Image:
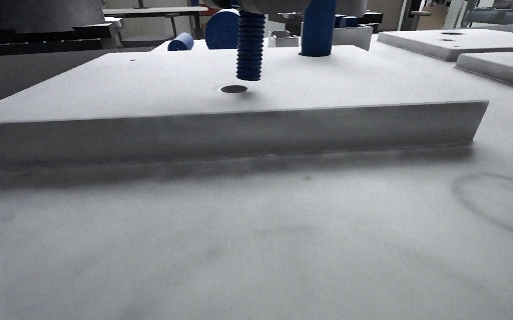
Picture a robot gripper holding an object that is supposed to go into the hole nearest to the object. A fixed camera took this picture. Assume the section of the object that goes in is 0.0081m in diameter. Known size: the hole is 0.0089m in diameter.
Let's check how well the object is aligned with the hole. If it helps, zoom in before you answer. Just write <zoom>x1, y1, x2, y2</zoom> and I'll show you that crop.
<zoom>170, 0, 300, 130</zoom>
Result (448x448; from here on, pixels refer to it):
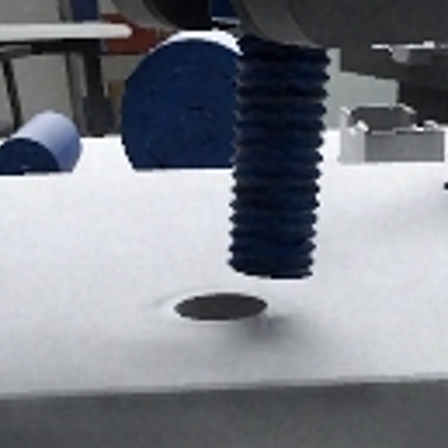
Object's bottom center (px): (270, 270)
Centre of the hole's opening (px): (220, 305)
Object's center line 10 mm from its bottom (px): (277, 155)
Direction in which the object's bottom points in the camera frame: [-0.08, 0.88, 0.47]
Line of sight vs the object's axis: 79°
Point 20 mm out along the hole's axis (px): (205, 80)
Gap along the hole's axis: 4 mm
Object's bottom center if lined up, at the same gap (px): (217, 263)
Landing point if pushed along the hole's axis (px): (271, 313)

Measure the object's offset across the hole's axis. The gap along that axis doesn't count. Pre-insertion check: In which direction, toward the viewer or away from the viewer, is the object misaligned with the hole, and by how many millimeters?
Toward the viewer, 3 mm

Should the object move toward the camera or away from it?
away

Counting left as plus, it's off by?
-5 mm

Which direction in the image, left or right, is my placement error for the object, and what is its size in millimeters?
Right, 5 mm

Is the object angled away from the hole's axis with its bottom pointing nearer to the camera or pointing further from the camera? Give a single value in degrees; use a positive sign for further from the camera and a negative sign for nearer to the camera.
-3
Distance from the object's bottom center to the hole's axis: 6 mm
